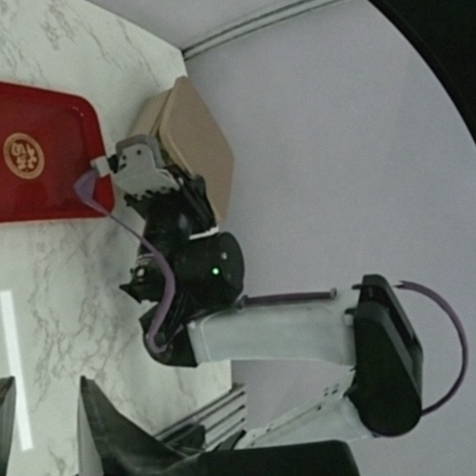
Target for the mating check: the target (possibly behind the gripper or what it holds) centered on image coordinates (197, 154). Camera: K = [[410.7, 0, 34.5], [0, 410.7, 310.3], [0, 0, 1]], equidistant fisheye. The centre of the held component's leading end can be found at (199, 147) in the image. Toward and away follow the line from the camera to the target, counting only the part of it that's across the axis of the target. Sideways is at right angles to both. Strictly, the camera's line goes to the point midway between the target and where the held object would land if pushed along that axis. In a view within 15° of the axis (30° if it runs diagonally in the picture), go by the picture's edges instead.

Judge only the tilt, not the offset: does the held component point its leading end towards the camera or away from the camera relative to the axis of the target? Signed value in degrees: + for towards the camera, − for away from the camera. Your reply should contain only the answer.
+4

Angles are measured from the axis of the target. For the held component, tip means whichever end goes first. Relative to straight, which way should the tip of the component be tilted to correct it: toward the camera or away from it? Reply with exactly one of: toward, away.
away

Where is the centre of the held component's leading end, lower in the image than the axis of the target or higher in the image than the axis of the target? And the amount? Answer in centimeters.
0.89 cm higher

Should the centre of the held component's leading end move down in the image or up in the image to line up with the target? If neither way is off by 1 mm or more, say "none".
down

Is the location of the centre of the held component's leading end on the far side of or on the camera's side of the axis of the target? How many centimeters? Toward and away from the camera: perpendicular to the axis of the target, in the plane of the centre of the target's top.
Hard to tell from this view: somewhere between 1.30 cm to the camera's side and 0.20 cm to the far side. I'd look again from closer, or from another side.
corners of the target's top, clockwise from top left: (178, 81), (231, 162), (212, 234), (149, 144)
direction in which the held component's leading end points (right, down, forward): [-0.64, 0.06, 0.76]
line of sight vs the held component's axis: 68 degrees
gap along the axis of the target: 1.25 cm
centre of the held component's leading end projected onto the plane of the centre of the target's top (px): (192, 150)
